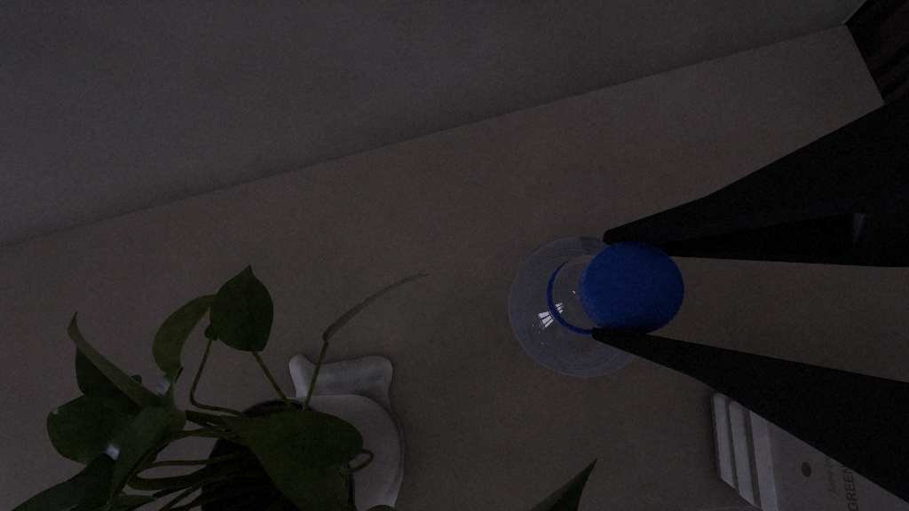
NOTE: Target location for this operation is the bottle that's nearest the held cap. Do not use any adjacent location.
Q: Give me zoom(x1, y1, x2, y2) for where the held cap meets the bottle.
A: zoom(430, 140, 690, 400)
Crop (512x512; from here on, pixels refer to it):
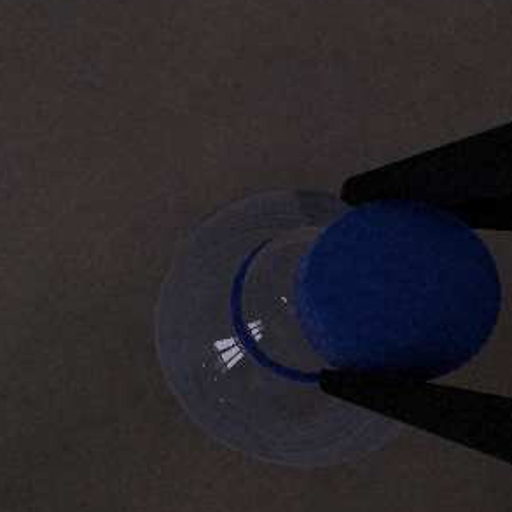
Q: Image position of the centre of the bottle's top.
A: (316, 297)
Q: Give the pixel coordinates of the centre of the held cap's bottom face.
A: (384, 297)
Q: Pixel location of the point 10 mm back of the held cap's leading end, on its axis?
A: (397, 289)
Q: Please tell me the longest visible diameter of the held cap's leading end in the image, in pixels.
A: 189 px
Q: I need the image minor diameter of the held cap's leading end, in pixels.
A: 172 px
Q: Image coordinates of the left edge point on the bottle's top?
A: (241, 299)
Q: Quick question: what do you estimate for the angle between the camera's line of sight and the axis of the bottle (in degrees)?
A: 9 deg
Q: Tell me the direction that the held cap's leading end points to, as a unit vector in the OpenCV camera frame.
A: [0.21, 0.22, 0.95]
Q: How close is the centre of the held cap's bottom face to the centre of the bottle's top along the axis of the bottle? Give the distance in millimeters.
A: Can't tell exactly from nearly end-on: probably 0 to 11 mm. A look from the side would help.
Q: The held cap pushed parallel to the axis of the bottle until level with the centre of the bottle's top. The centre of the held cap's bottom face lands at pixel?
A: (379, 300)
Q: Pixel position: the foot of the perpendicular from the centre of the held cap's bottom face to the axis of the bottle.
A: (319, 293)
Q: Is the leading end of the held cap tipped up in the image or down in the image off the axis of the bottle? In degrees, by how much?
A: 0 deg
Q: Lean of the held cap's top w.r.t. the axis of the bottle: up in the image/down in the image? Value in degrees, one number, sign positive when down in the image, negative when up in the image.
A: 0
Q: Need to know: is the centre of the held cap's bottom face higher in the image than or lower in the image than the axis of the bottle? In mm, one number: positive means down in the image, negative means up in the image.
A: 0.9
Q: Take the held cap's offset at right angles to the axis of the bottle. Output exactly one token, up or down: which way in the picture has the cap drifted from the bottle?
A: down
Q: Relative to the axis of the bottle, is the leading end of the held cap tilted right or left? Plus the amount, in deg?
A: left, 1 deg
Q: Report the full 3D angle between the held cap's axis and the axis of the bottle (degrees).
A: 1 deg
